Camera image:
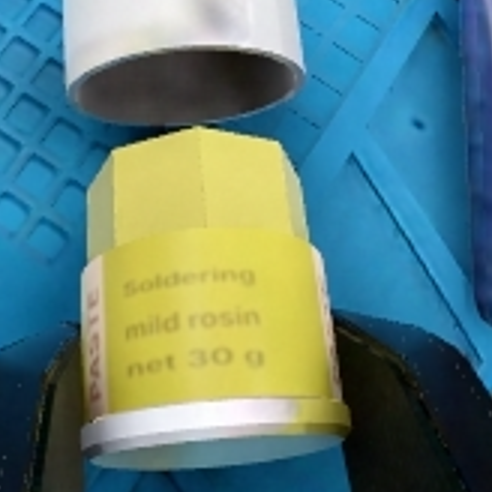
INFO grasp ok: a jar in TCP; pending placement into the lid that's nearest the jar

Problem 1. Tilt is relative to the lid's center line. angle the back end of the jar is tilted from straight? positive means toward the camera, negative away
+16°
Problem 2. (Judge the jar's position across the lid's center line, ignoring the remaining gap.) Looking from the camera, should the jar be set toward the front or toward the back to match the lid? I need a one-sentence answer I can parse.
It should be set toward the front.
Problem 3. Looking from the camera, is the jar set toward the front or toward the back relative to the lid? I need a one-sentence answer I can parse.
It is set toward the back.
